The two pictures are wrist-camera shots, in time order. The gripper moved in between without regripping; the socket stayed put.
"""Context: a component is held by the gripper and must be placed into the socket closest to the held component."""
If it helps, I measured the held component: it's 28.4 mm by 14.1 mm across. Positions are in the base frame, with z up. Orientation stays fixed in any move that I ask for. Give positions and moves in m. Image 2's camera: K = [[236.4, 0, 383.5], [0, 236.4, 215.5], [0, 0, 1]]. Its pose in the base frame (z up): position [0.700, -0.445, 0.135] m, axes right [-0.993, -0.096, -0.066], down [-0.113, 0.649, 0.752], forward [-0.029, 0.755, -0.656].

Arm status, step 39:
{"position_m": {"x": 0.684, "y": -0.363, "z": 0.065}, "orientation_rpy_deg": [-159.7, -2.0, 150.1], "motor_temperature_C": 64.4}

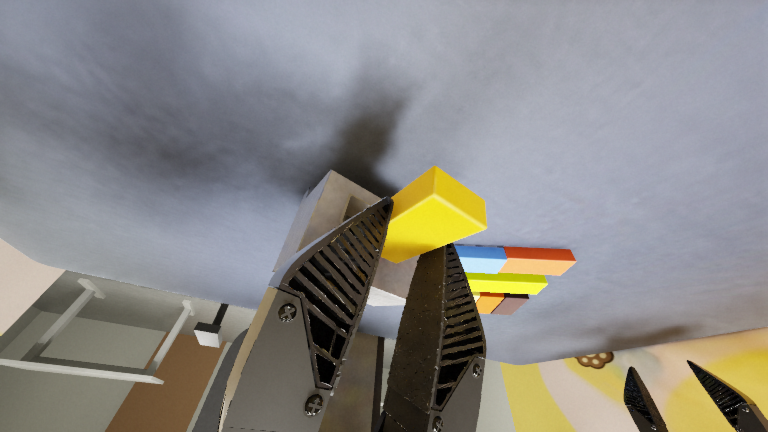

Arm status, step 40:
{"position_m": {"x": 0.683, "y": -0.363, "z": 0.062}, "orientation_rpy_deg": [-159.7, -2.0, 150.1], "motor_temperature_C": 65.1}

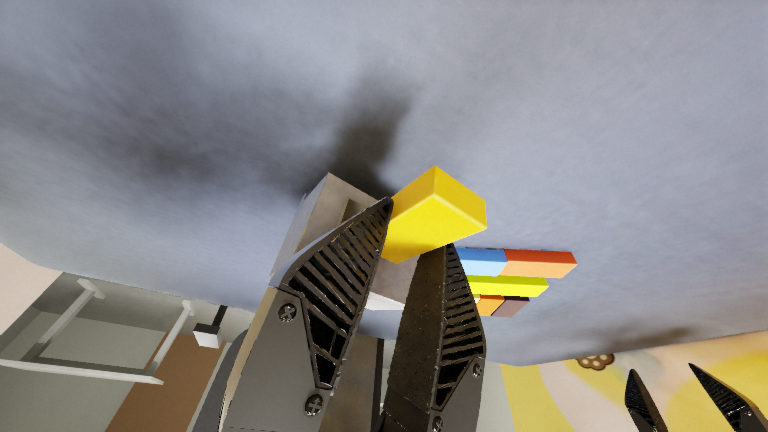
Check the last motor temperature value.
65.1 C
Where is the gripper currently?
{"x": 0.683, "y": -0.363, "z": 0.062}
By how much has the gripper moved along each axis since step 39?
{"x": -0.001, "y": 0.000, "z": -0.003}
